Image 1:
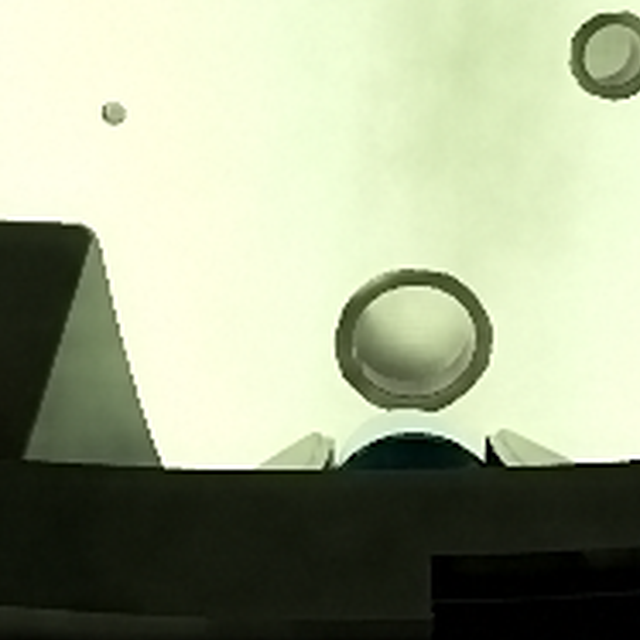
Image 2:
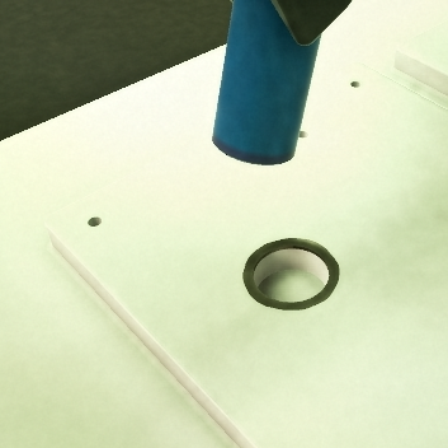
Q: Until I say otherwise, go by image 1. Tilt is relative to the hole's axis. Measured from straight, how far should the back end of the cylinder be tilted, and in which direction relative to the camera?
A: 18°, away from the camera

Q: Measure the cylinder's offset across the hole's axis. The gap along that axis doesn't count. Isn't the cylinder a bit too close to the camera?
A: No

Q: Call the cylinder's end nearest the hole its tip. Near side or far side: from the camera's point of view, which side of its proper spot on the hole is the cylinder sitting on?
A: Far side

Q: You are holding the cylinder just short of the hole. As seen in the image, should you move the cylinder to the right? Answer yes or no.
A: Yes

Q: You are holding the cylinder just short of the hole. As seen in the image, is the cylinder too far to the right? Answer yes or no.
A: No
